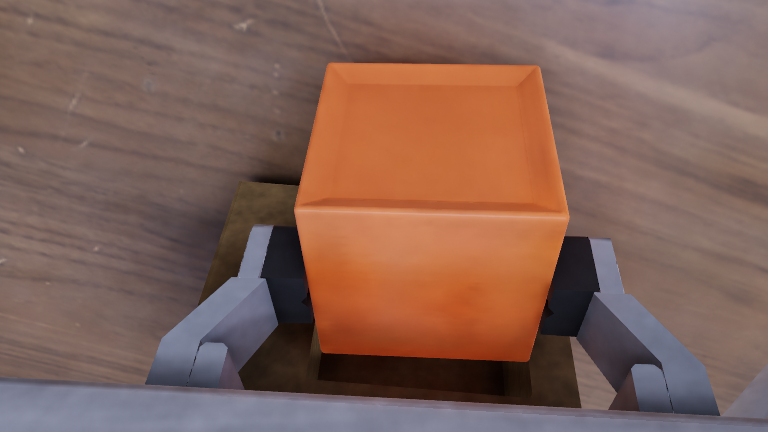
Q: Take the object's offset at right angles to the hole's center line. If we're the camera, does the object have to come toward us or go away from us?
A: toward us

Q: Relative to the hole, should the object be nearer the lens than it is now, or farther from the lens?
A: Nearer

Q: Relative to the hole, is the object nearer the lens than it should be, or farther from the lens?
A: Farther

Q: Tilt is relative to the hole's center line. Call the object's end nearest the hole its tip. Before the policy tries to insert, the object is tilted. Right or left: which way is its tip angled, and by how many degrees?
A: Right, 5 degrees
